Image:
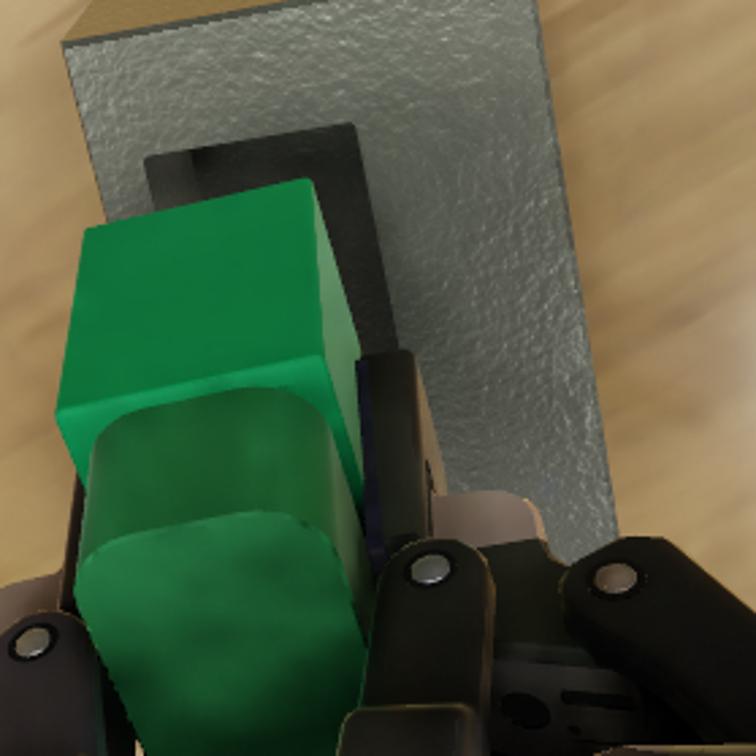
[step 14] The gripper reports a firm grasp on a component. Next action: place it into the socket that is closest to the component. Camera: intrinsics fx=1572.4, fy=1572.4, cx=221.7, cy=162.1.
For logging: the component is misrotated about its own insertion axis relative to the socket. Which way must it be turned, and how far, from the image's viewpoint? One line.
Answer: clockwise 3 degrees
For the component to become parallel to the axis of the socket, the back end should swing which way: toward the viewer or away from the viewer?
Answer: Toward
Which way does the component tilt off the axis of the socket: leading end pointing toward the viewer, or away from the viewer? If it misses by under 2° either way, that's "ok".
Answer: Toward
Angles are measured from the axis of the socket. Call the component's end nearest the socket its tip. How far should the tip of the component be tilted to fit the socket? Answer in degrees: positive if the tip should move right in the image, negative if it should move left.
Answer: +7°
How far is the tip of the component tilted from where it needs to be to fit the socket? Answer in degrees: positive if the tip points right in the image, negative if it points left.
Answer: -7°
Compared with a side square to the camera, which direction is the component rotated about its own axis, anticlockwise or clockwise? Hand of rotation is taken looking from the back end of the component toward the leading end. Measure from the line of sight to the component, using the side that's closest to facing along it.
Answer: Anticlockwise
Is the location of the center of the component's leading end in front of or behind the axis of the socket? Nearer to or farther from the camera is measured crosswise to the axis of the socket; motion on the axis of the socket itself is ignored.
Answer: In front
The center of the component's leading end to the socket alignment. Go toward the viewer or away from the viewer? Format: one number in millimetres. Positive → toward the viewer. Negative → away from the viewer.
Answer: -3.0
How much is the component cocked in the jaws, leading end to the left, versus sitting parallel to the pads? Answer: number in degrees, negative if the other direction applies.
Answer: 0
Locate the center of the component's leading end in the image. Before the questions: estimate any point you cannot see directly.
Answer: [256, 385]
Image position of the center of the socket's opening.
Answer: [289, 332]
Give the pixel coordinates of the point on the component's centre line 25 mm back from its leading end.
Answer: [258, 509]
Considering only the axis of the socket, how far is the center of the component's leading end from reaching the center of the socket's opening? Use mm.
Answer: 24.4 mm
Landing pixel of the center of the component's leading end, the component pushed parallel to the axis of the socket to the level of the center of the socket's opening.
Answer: [271, 310]
